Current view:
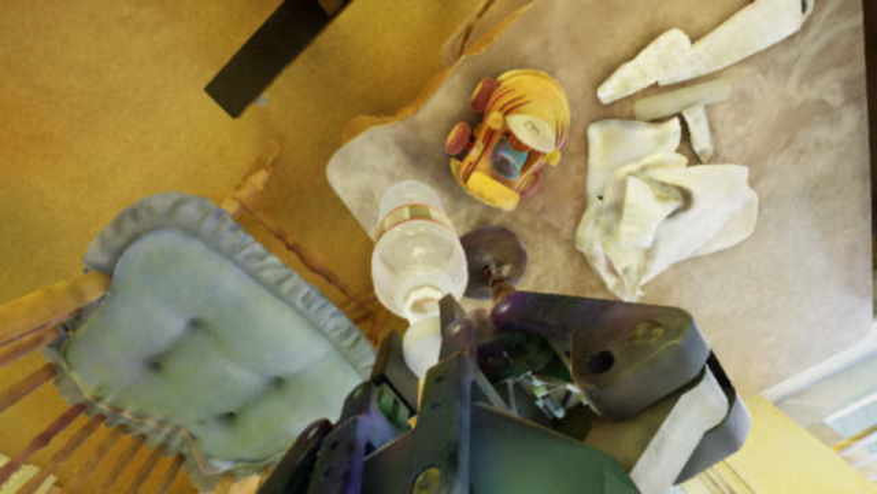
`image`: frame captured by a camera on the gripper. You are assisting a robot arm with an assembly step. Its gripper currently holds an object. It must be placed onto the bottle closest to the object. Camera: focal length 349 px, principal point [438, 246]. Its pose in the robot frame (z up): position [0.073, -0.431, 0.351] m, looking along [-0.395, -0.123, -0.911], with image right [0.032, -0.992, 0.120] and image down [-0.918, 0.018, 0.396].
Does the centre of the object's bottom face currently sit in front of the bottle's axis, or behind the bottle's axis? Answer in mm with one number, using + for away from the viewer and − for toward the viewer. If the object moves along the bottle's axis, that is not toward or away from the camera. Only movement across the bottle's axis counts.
-4
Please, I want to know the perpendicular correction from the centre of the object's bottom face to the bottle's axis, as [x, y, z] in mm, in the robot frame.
[-3.7, 0.5, 0.0]
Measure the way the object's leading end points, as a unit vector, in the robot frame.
[-0.01, 0.01, -1.00]
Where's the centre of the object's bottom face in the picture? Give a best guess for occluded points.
[433, 341]
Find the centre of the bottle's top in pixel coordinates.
[426, 312]
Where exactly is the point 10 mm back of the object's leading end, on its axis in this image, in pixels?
[436, 356]
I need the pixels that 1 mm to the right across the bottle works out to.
1.9
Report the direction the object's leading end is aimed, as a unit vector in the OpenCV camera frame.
[-0.13, -0.39, 0.91]
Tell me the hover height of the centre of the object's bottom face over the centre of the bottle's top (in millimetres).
30 mm
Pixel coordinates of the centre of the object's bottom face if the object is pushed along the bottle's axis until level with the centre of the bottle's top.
[427, 306]
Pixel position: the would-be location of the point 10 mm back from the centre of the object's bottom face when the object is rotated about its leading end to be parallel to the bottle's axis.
[435, 356]
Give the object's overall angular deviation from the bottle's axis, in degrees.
1 degree
